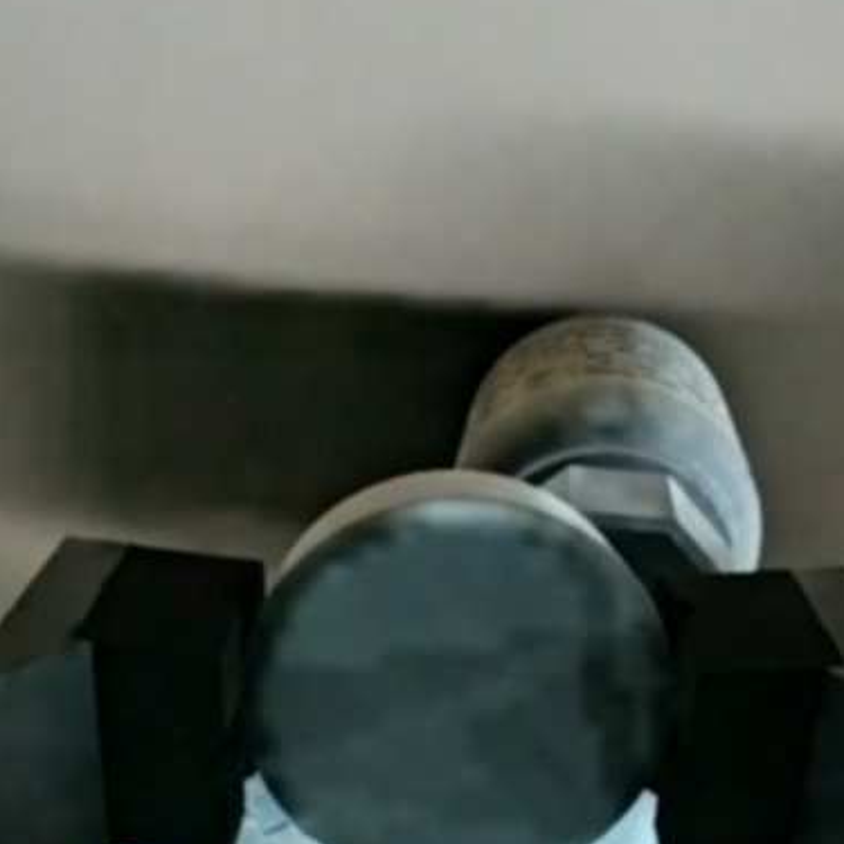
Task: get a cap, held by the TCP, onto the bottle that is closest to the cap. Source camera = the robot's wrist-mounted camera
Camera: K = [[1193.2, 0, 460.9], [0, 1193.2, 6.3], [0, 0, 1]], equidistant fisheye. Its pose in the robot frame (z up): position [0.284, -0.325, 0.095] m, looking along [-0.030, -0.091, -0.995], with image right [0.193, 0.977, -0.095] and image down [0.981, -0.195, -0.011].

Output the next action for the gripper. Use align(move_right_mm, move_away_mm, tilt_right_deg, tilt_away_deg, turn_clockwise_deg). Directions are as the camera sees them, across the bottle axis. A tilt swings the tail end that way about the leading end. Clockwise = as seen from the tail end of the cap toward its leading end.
align(12.4, 4.0, -7, 14, 0)

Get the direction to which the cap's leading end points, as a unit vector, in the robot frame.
[0.20, -0.18, -0.96]

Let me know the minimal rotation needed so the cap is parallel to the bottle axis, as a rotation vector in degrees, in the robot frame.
[10, 12, 0]

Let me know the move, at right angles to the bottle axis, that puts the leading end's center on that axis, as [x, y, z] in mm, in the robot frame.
[6.9, 11.0, 0.0]

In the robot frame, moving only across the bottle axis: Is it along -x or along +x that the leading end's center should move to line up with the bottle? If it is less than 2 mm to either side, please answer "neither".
+x
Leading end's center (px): (451, 650)
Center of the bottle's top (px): (604, 625)
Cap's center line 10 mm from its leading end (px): (457, 689)
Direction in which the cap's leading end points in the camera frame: [-0.04, 0.24, 0.97]
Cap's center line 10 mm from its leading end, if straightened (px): (437, 717)
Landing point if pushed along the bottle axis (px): (467, 577)
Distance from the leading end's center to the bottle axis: 13.0 mm
